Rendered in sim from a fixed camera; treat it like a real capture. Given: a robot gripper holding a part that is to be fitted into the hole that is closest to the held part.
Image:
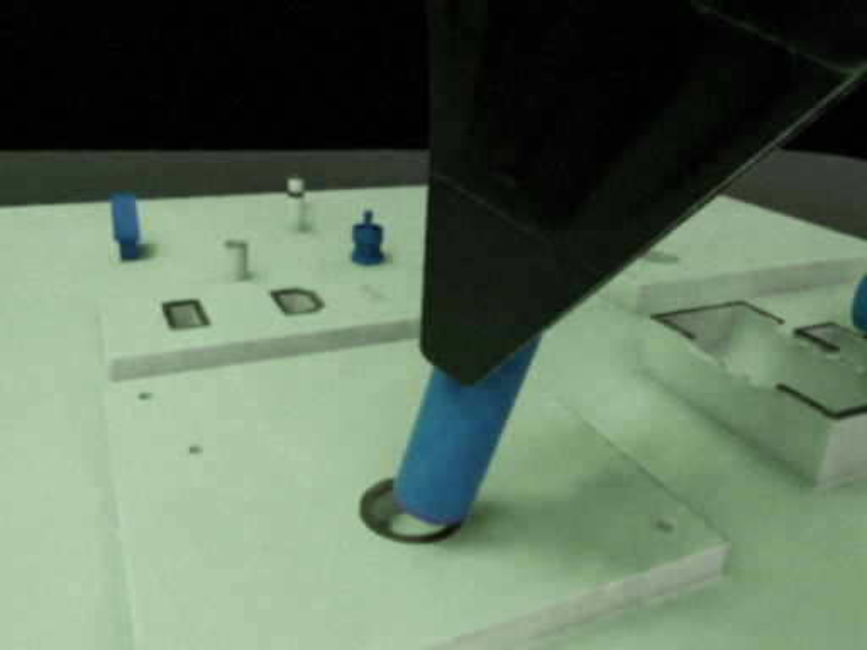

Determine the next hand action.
Tilt the part's top 12° left and 6° farther from the camera, pivoting on its leading end. Shift the part 3.6 mm left and 4.1 mm farther from the camera. Then slide it straight in.
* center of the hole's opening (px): (413, 508)
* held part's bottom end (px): (432, 497)
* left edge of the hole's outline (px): (371, 505)
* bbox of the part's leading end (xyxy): [392, 469, 470, 527]
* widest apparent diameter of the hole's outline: 84 px
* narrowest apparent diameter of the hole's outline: 52 px
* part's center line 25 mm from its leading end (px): (468, 396)
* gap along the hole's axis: 6.1 mm
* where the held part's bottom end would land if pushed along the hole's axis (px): (430, 521)
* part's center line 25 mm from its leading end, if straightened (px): (439, 384)
